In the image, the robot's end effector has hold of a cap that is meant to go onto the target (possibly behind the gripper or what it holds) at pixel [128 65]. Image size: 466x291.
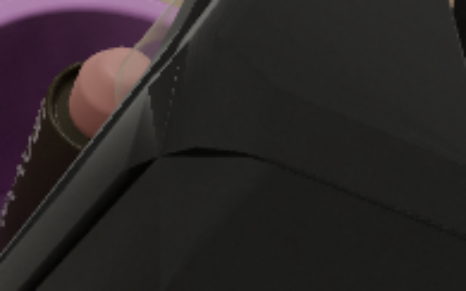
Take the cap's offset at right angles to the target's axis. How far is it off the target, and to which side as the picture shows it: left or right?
9.2 mm to the right
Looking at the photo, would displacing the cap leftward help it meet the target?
Yes
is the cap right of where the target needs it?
yes
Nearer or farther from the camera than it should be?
nearer
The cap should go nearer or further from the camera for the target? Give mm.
Further, 2.9 mm.
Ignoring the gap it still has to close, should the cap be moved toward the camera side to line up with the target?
No
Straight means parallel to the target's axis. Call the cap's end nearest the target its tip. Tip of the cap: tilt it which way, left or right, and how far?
9° to the right
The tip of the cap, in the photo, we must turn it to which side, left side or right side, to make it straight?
right
